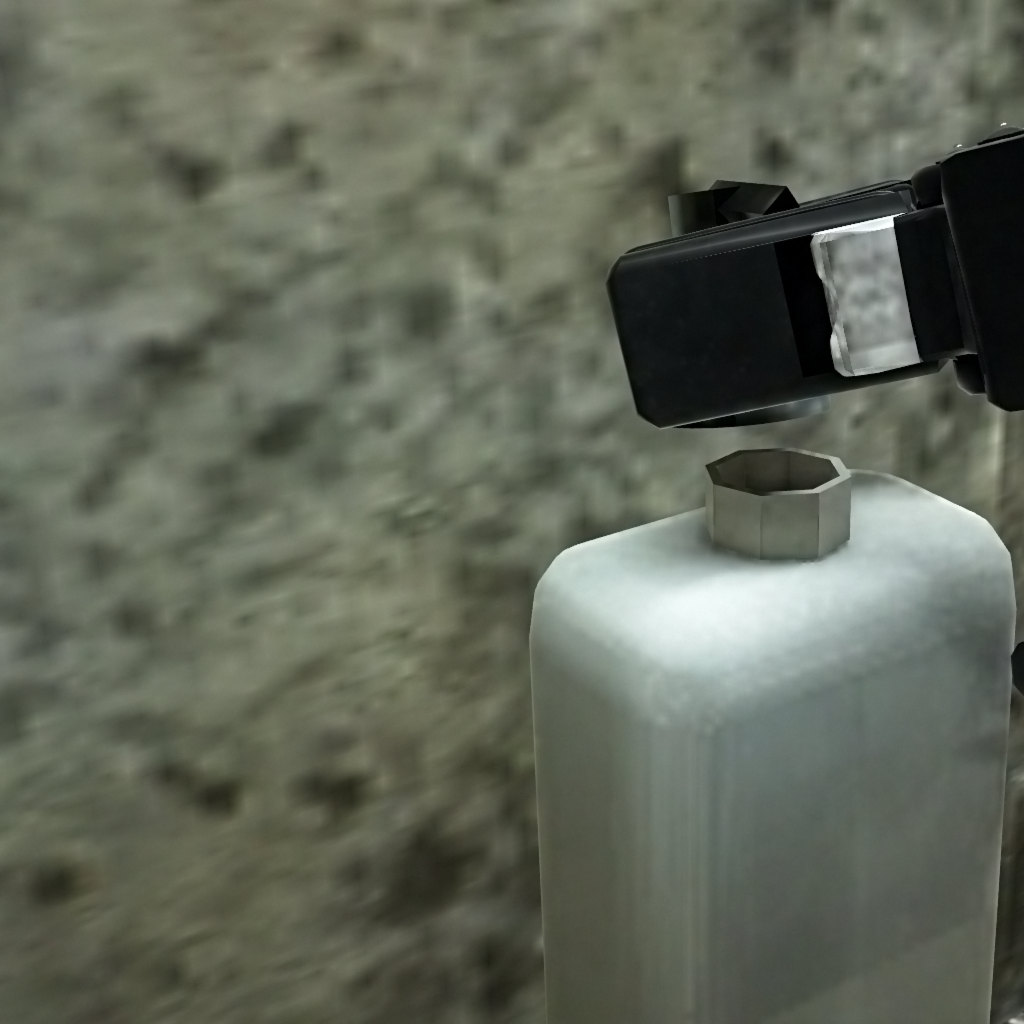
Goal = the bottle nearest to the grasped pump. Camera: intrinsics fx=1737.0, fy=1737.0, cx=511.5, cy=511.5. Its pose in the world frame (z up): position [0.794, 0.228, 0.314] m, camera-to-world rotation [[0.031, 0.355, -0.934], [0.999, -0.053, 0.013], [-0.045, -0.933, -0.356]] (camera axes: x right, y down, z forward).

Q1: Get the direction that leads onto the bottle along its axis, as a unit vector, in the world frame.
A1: [0.00, 0.00, -1.00]
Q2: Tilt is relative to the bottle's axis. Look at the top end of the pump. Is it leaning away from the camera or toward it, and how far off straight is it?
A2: Away from the camera, 13 degrees
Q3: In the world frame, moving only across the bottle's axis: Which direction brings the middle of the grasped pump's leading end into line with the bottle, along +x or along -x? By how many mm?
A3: 1 mm +x
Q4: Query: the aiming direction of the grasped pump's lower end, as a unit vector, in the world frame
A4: [0.23, 0.08, -0.97]
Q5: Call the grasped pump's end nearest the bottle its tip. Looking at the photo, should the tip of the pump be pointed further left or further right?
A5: It should be pointed further left.
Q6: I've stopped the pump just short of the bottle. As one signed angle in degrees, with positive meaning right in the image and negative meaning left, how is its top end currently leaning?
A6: -7°
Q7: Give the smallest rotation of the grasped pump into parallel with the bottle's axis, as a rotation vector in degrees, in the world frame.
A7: [-5, 14, 0]
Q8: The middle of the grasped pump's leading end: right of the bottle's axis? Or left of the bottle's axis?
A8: Left
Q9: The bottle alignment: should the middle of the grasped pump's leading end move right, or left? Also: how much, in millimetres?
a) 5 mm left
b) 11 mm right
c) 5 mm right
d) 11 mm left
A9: c
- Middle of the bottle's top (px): x=777, y=470
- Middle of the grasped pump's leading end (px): x=742, y=417
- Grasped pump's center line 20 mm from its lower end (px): x=725, y=268
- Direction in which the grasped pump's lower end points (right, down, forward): [0.14, 0.98, 0.13]
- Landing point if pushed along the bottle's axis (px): x=742, y=470
